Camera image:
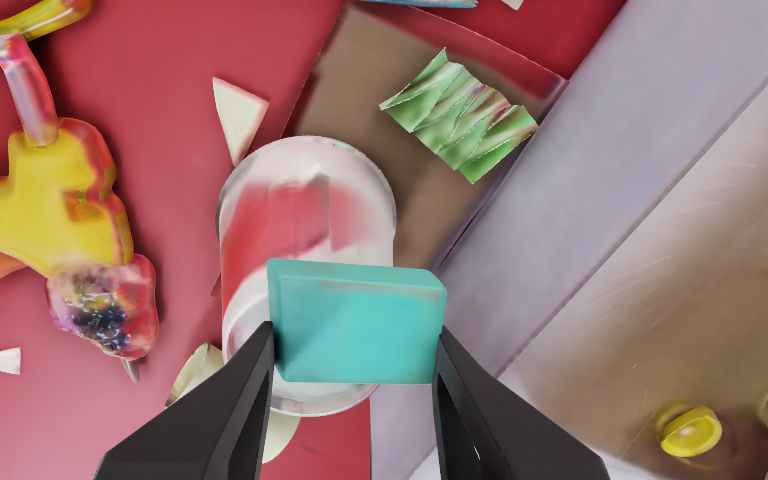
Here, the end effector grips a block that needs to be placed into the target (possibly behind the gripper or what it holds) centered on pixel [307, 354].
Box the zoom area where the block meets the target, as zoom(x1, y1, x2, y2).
zoom(160, 30, 560, 430)
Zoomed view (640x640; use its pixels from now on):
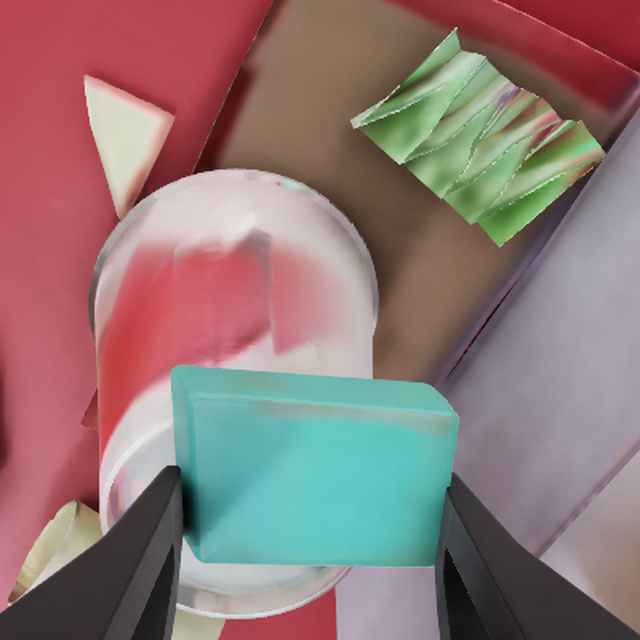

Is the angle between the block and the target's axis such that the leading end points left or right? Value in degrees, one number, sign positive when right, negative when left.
-1

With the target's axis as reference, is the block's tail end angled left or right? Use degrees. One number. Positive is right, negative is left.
1

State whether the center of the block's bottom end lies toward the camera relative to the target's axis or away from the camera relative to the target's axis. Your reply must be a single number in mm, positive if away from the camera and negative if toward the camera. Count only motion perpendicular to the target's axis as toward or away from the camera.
-19.4

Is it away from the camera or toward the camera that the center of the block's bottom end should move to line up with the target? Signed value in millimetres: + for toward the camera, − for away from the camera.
-19.4

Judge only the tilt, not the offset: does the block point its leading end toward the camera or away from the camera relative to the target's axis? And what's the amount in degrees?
Toward, 3°

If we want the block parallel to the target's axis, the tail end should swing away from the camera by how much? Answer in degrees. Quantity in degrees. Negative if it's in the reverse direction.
-3

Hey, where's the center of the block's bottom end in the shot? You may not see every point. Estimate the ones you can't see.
(303, 456)

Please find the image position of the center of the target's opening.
(235, 519)

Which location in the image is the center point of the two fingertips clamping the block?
(310, 494)

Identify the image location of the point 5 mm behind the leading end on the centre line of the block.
(303, 474)

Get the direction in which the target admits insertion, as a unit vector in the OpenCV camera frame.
[-0.04, -0.51, 0.86]

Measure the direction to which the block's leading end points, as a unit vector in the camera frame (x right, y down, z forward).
[-0.05, -0.55, 0.83]

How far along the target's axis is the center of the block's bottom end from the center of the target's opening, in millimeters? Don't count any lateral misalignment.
3.8 mm

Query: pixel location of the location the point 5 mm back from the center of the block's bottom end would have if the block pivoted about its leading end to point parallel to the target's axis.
(303, 473)

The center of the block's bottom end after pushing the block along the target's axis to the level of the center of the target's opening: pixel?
(303, 443)
